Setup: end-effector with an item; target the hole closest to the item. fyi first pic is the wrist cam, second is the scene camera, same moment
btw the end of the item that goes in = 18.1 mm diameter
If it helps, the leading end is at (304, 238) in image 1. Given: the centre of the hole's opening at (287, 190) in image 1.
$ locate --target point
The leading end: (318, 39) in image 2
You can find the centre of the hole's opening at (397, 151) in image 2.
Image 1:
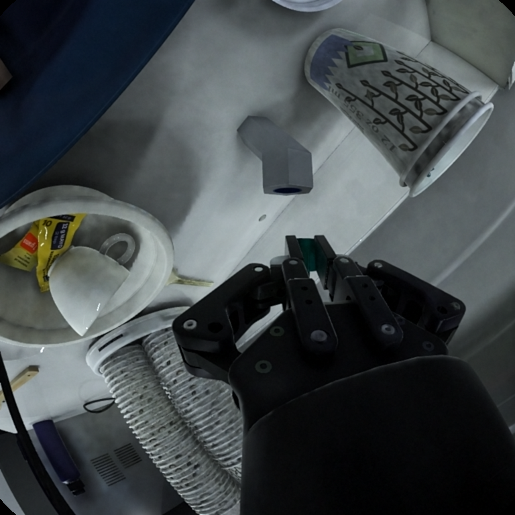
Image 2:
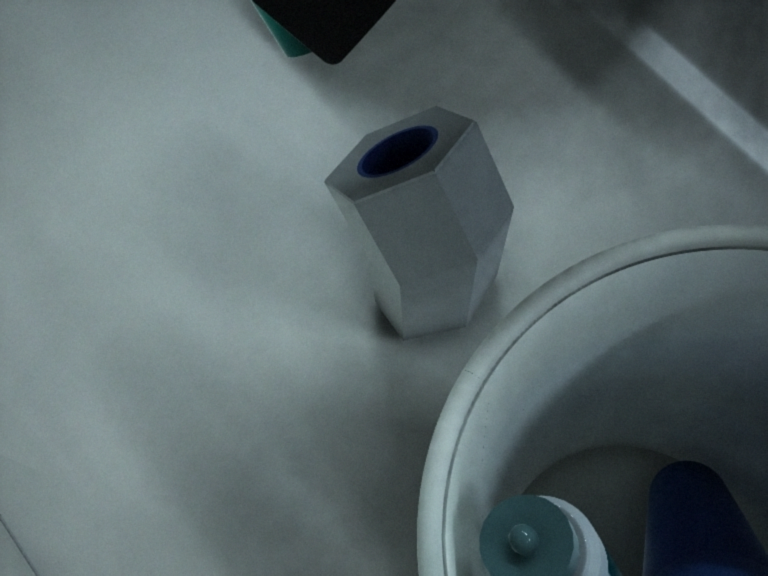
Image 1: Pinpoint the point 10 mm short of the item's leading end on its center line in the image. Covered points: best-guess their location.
(304, 252)
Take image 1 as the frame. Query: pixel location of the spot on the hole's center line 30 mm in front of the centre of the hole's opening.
(288, 232)
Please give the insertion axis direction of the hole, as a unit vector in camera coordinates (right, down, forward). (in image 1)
[-0.02, -1.00, -0.06]
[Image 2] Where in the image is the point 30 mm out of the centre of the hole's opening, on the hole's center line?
(339, 37)
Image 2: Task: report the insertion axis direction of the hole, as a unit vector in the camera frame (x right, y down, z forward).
[0.43, 0.75, 0.51]
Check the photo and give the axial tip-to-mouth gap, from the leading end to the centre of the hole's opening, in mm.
34
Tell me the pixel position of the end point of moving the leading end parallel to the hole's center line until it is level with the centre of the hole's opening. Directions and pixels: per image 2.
(390, 176)
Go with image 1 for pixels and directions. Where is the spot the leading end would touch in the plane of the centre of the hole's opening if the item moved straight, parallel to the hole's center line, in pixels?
(303, 190)
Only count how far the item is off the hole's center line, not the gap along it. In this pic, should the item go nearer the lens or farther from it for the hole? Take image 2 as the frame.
Farther
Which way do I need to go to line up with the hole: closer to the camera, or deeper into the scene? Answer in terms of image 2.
Deeper into the scene.
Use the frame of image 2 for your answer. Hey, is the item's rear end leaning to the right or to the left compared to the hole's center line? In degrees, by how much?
2 deg right
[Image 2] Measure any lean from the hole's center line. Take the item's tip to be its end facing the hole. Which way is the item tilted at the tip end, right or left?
Left
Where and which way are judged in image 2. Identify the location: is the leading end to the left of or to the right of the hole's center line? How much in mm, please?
4 mm left
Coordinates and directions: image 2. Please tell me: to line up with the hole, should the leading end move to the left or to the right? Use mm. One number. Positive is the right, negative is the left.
+4
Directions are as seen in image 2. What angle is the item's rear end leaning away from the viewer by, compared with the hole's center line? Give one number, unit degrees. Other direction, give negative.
+1
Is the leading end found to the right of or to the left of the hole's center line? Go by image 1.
right
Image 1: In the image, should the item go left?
Yes
